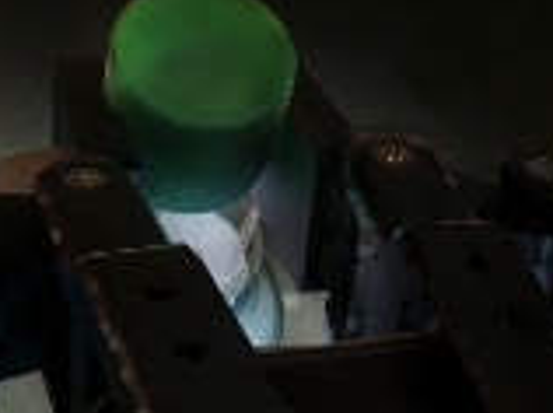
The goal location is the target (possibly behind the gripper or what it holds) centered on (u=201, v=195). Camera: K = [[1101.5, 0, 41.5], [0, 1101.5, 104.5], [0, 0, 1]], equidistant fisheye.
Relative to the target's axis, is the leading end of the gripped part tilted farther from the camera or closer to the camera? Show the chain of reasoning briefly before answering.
Leading end at [183, 141]
20 mm back along its center line: [202, 60]
If it were straight, that would be at [193, 74]
The difference has a component of 16.0 px farther from the camera
At about 6.54 px/mm, that's 16.0 / 6.54 = 2.4 mm
Its top leans asin(2.4 / 20) = 7° that way, so its leading end points closer to the camera
Final answer: Closer
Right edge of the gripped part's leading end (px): [265, 158]
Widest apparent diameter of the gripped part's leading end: 168 px
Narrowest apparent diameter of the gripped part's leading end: 140 px
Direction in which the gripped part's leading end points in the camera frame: [-0.02, 0.56, 0.83]
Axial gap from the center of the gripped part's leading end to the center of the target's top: 19.3 mm
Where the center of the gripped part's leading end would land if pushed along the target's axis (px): [175, 193]
